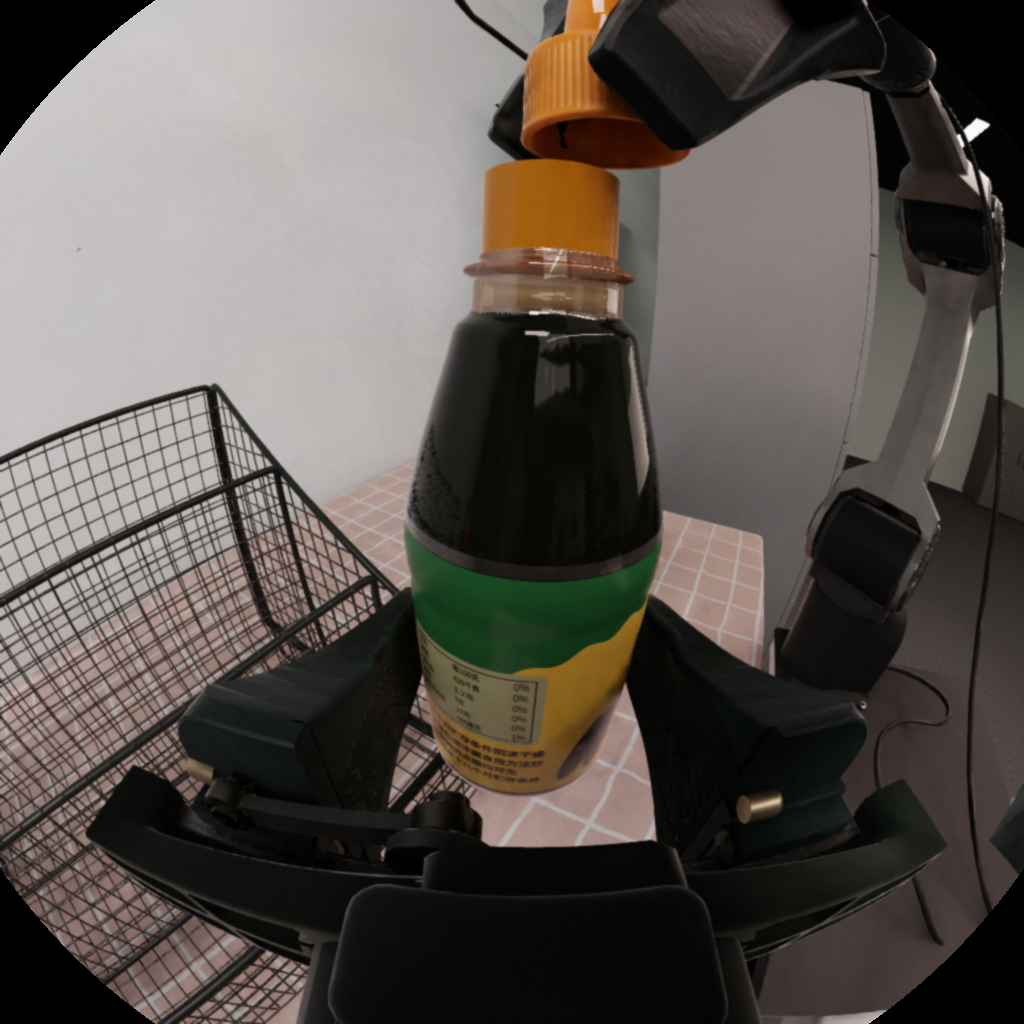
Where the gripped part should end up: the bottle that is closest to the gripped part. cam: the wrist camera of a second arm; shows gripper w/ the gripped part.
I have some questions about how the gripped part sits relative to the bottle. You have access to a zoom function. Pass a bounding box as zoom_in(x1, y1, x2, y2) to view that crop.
zoom_in(430, 0, 790, 360)
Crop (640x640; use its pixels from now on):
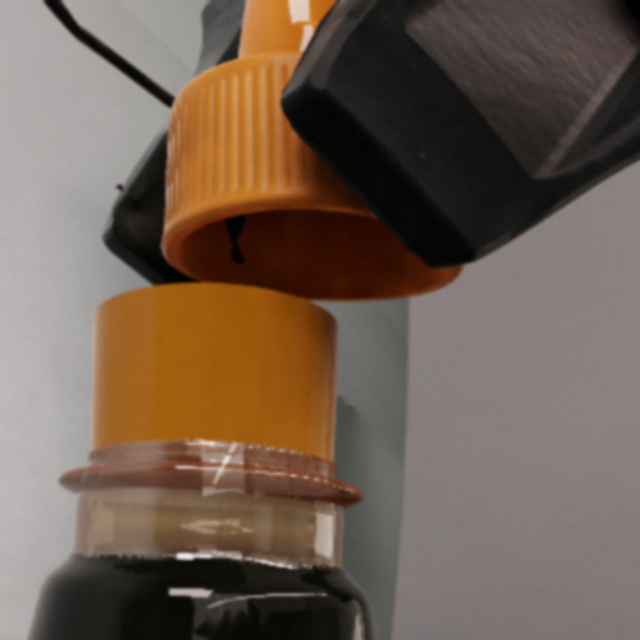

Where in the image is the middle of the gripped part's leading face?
[313, 260]

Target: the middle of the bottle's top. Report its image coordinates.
[216, 320]

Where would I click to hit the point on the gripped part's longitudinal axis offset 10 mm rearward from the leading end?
[312, 184]

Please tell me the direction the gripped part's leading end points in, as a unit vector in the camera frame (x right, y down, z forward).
[-0.01, 0.88, 0.47]

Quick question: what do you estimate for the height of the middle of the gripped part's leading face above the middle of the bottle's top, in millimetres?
8.2

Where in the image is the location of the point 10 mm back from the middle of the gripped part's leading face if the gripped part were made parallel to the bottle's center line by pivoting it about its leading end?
[313, 185]

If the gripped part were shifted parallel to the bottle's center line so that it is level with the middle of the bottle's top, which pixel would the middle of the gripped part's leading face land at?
[312, 326]

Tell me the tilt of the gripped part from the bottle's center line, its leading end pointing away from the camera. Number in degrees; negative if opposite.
+1

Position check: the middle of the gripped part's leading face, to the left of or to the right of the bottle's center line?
right

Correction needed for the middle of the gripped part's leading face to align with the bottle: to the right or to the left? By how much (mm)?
10.0 mm left

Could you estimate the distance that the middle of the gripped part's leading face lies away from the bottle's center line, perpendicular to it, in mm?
10.0
